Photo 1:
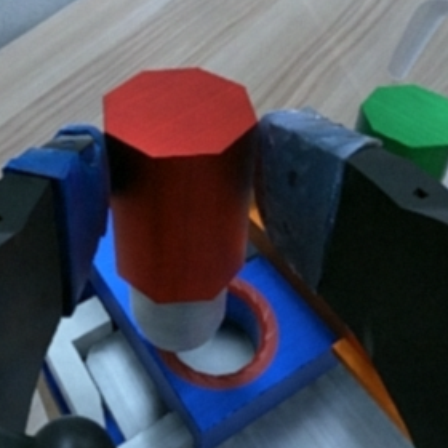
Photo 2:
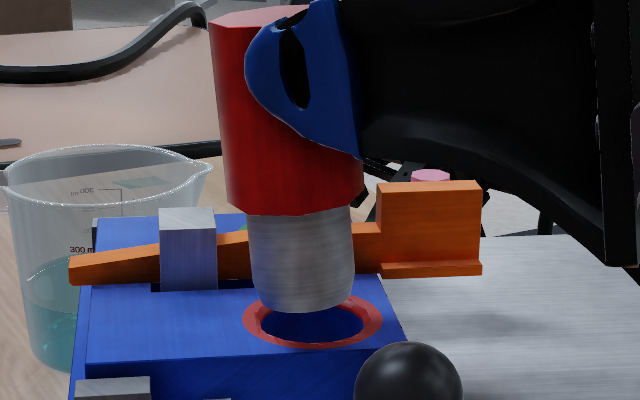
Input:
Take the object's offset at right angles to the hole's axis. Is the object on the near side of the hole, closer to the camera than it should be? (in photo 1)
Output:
Yes
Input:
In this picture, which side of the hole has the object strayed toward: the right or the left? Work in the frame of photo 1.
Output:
It has strayed toward the left.
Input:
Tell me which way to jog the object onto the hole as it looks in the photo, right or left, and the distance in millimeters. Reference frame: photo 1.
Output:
Right, 9.3 millimeters
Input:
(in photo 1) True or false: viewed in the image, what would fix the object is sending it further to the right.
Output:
True
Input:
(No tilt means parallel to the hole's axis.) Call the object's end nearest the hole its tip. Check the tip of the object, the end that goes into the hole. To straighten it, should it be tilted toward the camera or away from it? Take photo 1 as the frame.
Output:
Away from it
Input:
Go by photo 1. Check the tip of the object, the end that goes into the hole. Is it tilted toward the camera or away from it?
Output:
Toward the camera
